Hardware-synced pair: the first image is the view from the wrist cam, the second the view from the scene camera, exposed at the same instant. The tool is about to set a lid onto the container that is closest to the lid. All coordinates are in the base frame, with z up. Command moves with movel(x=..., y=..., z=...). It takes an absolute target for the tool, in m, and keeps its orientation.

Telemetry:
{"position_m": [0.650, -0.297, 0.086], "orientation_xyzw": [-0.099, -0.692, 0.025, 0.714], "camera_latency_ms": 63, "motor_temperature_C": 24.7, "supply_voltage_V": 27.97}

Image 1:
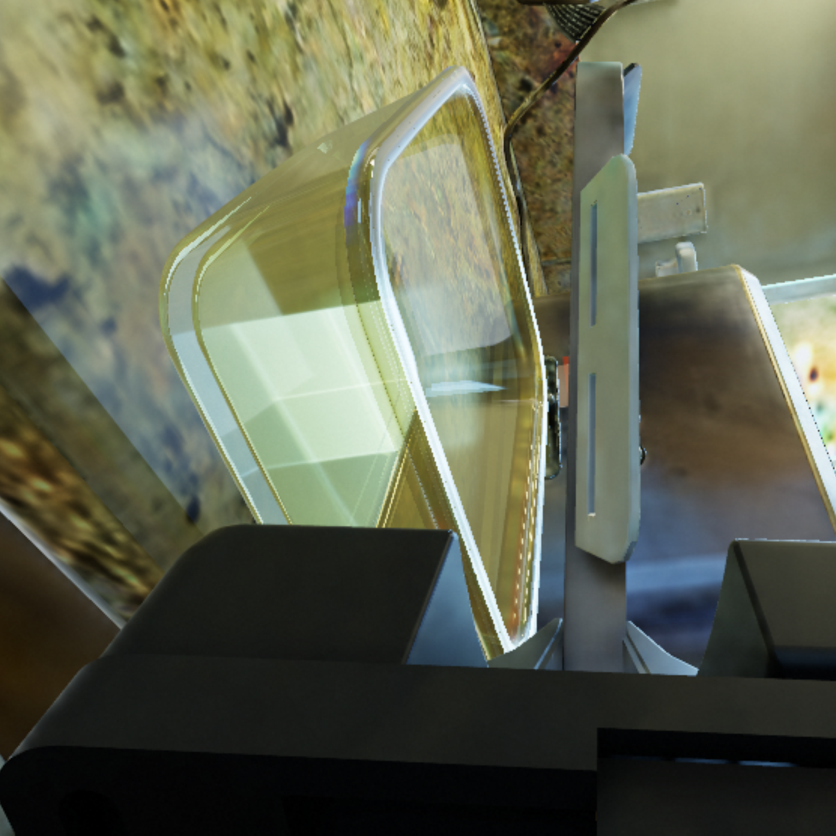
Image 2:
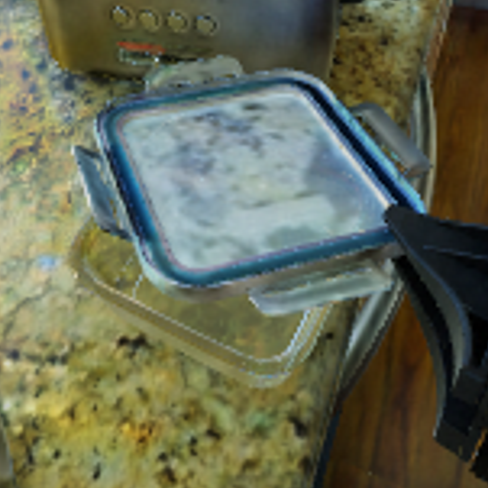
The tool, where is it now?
[0.650, -0.297, 0.086]
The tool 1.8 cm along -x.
movel(x=0.632, y=-0.297, z=0.086)
